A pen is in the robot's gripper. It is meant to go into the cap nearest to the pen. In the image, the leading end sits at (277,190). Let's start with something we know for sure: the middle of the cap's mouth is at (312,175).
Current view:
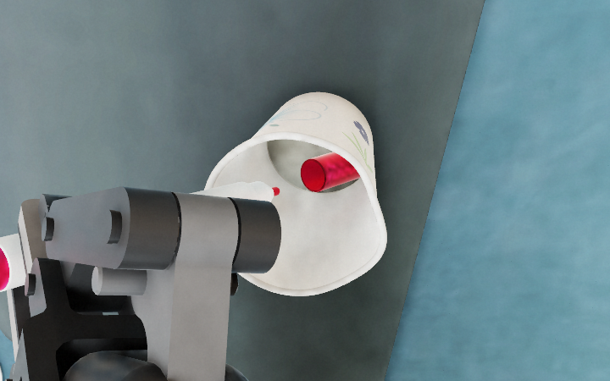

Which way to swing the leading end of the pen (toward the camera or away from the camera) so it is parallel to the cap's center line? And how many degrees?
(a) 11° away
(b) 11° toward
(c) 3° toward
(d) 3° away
b
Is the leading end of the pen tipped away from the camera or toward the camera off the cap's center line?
Away
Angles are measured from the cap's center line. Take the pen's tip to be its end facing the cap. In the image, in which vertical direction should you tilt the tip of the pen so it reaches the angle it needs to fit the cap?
Up
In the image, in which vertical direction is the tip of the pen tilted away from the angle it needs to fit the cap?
Down
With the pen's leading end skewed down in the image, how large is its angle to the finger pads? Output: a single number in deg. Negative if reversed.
0
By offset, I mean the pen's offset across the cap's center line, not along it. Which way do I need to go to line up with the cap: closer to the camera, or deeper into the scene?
Closer to the camera.
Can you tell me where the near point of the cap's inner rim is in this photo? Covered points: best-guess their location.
(323,172)
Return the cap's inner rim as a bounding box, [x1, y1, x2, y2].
[301, 160, 324, 190]
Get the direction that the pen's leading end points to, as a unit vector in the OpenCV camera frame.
[0.51, -0.15, 0.85]
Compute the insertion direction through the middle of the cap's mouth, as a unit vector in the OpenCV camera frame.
[0.64, -0.22, 0.73]
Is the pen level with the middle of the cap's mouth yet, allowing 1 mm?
No
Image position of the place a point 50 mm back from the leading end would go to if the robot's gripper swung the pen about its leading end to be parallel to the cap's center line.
(185,220)
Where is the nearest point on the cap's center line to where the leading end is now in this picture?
(278,186)
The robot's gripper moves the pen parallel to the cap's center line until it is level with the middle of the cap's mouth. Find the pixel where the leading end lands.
(312,179)
